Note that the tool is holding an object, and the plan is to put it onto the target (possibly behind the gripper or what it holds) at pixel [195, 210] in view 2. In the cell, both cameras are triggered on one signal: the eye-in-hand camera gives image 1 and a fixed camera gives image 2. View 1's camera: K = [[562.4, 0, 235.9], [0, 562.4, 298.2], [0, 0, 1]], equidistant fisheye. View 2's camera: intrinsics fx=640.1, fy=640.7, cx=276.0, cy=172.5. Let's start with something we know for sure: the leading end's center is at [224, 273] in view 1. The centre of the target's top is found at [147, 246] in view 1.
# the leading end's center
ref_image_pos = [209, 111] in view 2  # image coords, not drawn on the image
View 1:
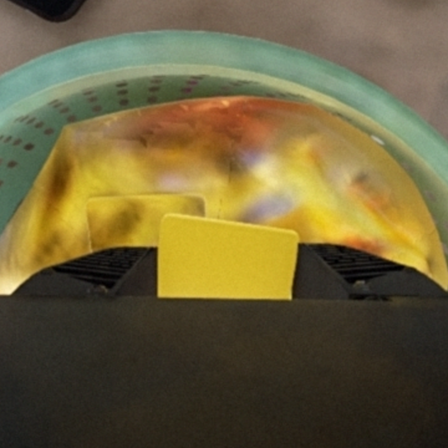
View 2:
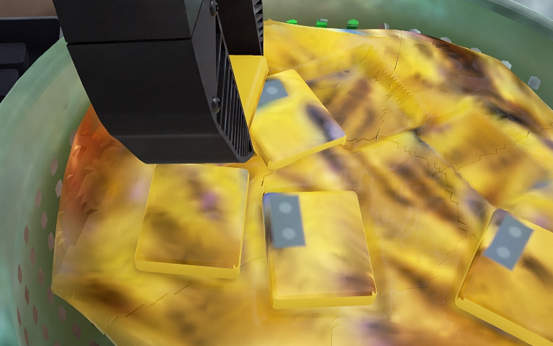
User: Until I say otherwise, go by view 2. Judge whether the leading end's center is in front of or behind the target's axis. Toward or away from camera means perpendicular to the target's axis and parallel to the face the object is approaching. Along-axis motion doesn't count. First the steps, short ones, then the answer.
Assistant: View 2: leading end at [209, 111], target at [195, 210]
View 1: leading end at [224, 273], target at [147, 246]
Let g be the gap along the axis, d the offset away from view 2's camera, and s the offset to the right in view 2
s ≈ 4.9 mm
In view 2 it looks 31.8 mm out along the axis: 0.58 g + 0.82 d - 0.02 s = 31.8
In view 1 it looks 0.2 mm out along the axis: 0.42 g - 0.46 d + 0.78 s = 0.2
Solving: g = 19.1 mm, d = 25.4 mm
Answer: behind
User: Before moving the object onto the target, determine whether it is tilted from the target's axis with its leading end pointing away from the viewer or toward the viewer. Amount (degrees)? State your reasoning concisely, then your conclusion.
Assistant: Leading end at [209, 111]
10 mm back along its center line: [201, 88]
If it were straight, that would be at [209, 88]
The difference has a component of 0.9 px away from the viewer
At about 2.26 px/mm, that's 0.9 / 2.26 = 0.4 mm
Its back end leans asin(0.4 / 10) = 2° that way, so its leading end points toward the viewer
Answer: toward, 2°
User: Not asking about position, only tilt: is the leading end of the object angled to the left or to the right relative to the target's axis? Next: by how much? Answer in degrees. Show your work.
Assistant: Leading end at [209, 111]
10 mm back along its center line: [201, 88]
If it were straight, that would be at [209, 88]
The difference has a component of 8.1 px to the left
At about 3.25 px/mm, that's 8.1 / 3.25 = 2.5 mm
Its back end leans asin(2.5 / 10) = 14° that way, so its leading end points to the right
Answer: right, 14°
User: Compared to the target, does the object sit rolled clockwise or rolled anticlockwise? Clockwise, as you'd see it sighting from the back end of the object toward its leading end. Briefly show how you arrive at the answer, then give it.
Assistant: Across its leading end, its midline runs from [163, 109] to [256, 112]
Matched to the target, that would run from [161, 115] to [258, 106]
So it's rolled about 9° clockwise
Answer: clockwise
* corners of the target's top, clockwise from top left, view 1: [83, 203], [204, 198], [208, 287], [95, 289]
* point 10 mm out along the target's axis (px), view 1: [142, 258]
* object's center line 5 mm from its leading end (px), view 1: [223, 277]
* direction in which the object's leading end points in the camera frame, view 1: [0.00, -0.25, 0.97]
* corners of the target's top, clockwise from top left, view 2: [155, 158], [250, 167], [239, 270], [132, 260]
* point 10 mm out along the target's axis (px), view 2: [194, 192]
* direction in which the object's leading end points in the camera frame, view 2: [0.17, 0.63, 0.76]
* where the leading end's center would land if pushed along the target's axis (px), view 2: [209, 150]
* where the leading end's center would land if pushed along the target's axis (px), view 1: [225, 248]
